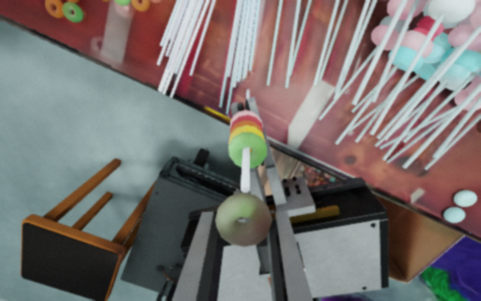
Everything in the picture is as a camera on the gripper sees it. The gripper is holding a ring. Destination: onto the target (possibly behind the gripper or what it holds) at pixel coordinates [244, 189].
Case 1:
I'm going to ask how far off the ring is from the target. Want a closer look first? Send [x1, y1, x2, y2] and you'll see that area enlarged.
[210, 160, 310, 260]
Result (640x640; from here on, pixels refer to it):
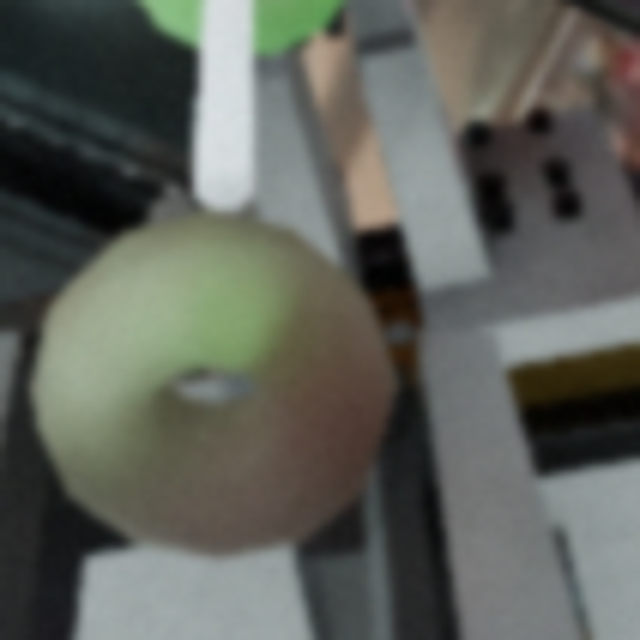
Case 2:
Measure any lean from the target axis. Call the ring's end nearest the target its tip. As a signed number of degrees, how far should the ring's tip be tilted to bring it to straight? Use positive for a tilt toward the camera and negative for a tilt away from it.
+4°
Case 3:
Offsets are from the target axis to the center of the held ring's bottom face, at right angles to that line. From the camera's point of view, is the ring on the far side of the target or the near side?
The far side
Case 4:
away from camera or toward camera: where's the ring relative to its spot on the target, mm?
away from camera, 7.9 mm
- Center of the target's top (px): (221, 190)
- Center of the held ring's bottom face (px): (215, 338)
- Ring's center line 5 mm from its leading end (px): (212, 401)
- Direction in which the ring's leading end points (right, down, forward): [0.05, -0.36, 0.93]
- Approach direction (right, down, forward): [0.05, -0.43, 0.90]
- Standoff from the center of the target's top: 2.3 mm
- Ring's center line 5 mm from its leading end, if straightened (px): (211, 407)
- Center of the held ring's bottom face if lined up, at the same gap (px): (220, 217)
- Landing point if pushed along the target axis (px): (217, 309)
